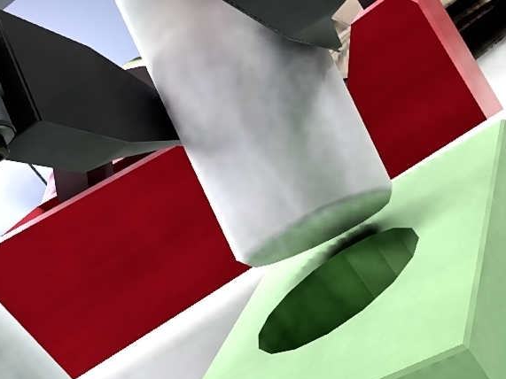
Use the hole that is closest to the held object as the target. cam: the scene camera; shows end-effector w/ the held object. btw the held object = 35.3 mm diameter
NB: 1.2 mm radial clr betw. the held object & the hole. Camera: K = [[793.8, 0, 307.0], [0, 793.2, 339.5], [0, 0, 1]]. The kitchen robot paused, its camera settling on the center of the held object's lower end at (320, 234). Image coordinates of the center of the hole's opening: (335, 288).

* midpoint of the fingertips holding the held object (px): (266, 88)
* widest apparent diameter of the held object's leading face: 165 px
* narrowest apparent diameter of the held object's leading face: 23 px
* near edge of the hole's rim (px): (354, 316)
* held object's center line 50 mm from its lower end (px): (218, 19)
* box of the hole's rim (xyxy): [258, 227, 419, 354]
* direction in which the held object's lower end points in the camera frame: [0.42, 0.91, -0.03]
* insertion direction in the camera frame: [0.58, 0.74, 0.34]
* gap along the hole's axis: 7.4 mm
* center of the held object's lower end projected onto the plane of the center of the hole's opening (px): (340, 261)
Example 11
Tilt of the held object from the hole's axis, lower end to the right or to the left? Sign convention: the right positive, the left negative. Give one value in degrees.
-11.0
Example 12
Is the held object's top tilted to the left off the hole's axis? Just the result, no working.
no
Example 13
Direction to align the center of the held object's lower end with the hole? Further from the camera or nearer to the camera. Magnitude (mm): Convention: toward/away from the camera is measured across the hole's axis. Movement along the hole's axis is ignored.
nearer, 12.4 mm
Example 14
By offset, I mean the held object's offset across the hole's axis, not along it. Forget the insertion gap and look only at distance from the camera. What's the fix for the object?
Move it toward the camera.
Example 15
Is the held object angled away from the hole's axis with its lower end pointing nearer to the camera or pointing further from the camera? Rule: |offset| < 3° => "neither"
nearer
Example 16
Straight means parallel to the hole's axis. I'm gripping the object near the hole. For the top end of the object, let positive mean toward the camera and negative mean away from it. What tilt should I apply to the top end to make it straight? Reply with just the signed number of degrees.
22.4
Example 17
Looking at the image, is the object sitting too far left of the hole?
No
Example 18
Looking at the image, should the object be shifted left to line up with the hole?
Yes
